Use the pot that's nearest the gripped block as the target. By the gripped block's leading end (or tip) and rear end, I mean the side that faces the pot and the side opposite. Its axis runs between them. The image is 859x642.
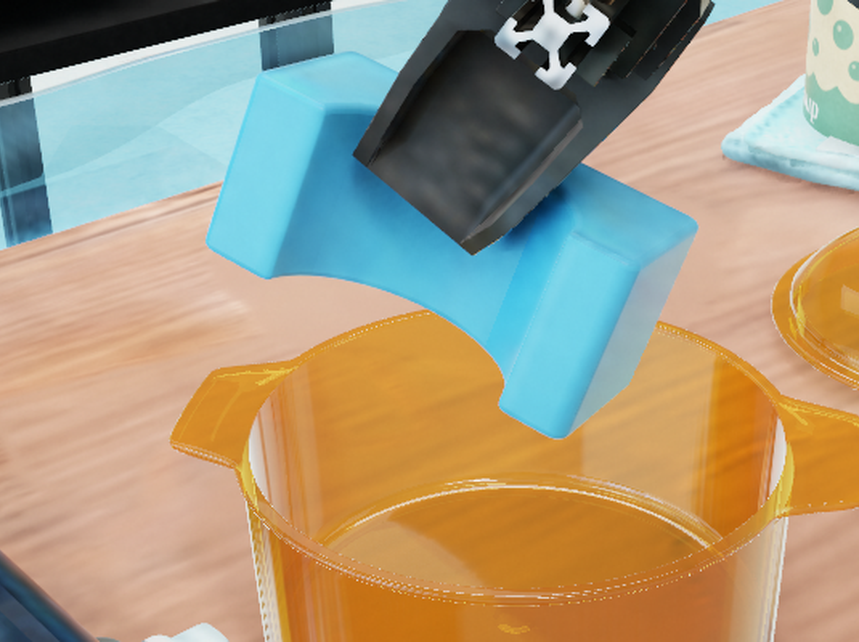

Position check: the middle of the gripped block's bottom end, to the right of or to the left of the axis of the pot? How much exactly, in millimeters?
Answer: 15 mm left
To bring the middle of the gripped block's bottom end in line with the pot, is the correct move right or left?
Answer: Right
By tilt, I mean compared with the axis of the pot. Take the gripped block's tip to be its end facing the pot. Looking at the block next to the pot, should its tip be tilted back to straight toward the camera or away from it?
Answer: Its tip should be tilted back away from the camera.
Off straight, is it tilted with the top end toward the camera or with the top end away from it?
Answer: Top away
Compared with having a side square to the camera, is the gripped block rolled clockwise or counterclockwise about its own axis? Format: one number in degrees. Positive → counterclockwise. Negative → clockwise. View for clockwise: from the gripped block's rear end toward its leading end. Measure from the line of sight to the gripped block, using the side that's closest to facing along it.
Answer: -19
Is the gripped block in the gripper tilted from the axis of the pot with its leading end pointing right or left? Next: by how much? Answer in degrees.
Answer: 21° left
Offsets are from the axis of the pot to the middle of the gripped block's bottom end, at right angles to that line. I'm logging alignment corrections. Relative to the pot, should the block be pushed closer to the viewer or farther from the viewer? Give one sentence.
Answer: It should be pushed closer to the viewer.
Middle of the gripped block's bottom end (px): (417,316)
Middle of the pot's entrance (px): (513,427)
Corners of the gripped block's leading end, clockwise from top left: (196,245), (297,206), (632,385), (559,446)
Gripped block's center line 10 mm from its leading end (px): (438,260)
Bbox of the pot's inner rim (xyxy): [249, 306, 783, 586]
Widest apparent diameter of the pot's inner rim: 534 px
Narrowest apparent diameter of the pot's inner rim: 280 px
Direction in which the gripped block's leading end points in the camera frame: [-0.31, 0.85, 0.42]
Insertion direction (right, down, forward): [0.05, 0.89, 0.46]
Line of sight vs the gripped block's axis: 66°
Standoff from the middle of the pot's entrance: 18 mm
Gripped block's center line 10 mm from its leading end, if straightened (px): (414,258)
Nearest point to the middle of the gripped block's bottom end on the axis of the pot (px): (512,327)
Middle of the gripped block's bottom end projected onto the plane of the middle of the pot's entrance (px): (421,415)
